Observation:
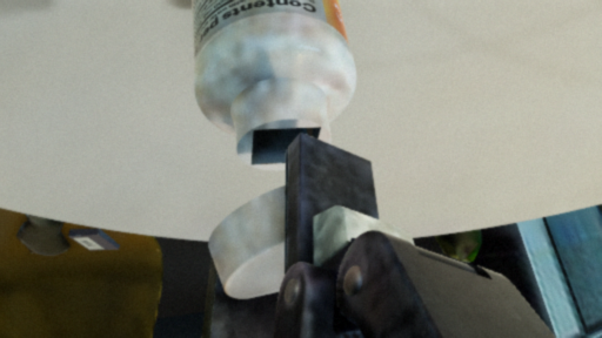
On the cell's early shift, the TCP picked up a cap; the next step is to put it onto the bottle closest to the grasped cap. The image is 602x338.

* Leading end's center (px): (279, 221)
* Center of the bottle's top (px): (284, 146)
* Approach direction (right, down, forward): [-0.13, -0.86, 0.49]
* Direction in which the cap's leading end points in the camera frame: [-0.40, -0.81, 0.44]
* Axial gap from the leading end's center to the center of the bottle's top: 32.7 mm
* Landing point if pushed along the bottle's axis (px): (266, 120)
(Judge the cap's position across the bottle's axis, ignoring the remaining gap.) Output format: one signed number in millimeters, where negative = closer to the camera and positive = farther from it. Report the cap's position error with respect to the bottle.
-16.0
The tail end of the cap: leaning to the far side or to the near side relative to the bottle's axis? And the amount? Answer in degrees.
1.4° to the far side
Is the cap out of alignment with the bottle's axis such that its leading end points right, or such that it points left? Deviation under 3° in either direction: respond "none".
Left
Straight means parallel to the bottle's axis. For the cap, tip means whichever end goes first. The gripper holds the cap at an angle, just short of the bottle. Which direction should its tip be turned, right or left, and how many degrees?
Right, 15.9 degrees
